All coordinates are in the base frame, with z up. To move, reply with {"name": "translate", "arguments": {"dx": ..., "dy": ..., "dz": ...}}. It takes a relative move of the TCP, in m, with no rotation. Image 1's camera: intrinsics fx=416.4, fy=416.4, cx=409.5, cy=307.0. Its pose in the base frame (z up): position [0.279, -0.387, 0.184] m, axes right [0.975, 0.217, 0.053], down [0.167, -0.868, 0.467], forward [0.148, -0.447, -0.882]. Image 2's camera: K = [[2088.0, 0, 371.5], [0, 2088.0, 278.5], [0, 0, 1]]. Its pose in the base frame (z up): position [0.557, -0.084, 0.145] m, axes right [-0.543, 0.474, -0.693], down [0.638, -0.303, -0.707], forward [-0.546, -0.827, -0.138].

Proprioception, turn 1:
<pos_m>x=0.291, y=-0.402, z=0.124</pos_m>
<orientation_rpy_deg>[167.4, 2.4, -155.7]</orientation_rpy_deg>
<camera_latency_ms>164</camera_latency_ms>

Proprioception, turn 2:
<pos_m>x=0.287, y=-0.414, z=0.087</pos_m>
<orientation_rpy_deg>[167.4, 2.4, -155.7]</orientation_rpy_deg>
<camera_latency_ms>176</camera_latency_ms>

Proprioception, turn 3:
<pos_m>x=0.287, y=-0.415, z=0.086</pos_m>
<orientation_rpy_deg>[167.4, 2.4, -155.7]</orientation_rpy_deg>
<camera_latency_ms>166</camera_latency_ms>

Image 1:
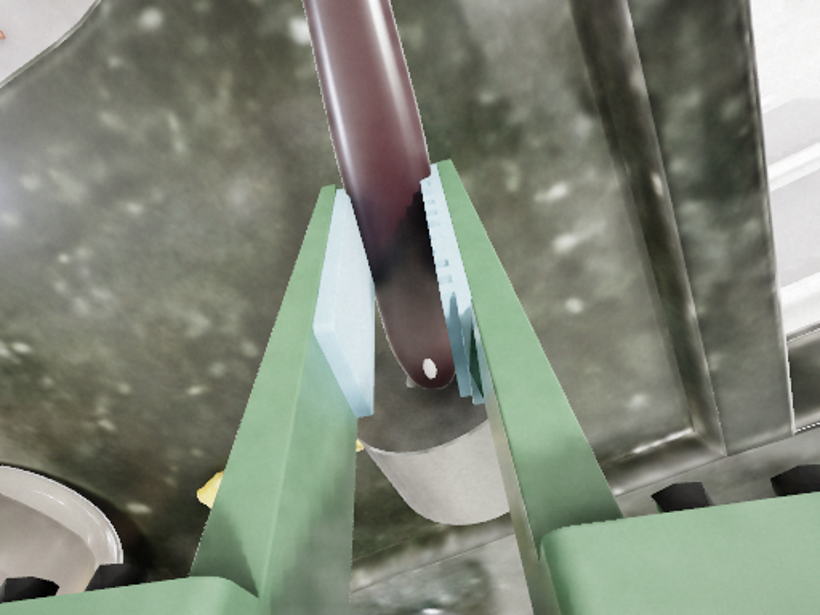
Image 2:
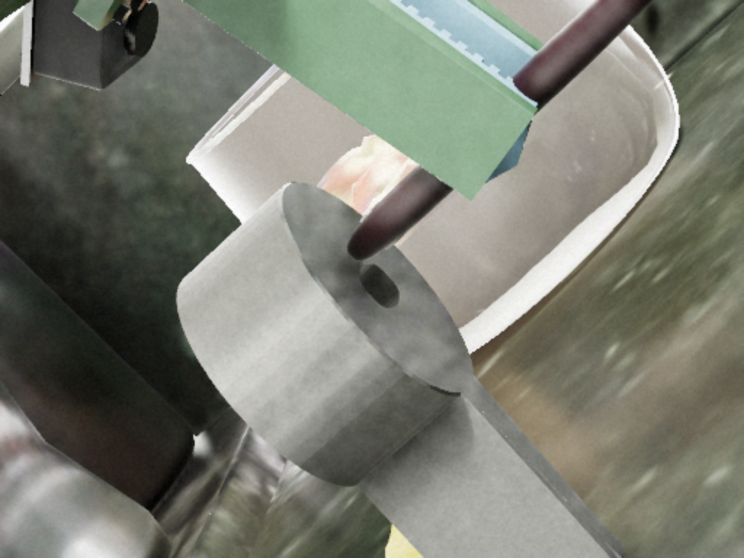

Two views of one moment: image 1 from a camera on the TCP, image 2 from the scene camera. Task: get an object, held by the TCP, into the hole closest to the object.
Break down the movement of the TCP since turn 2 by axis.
x=0.000, y=-0.001, z=-0.001
